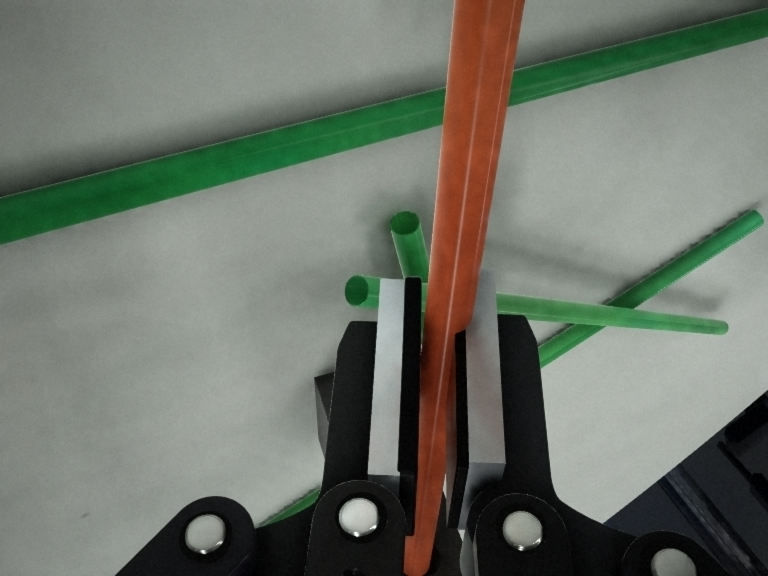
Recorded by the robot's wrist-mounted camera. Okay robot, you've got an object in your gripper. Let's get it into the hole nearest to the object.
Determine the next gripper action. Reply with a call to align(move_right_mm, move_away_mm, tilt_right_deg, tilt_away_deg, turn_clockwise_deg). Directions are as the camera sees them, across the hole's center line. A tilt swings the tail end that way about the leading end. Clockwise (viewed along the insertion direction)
align(2.1, 1.7, 2, -6, 0)
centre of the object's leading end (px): (414, 562)
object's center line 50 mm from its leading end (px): (427, 465)
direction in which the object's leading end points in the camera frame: [-0.02, 0.65, 0.76]
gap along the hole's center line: 0.8 mm
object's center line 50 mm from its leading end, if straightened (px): (431, 489)
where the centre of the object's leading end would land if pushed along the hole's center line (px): (414, 563)
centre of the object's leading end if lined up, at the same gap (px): (424, 558)
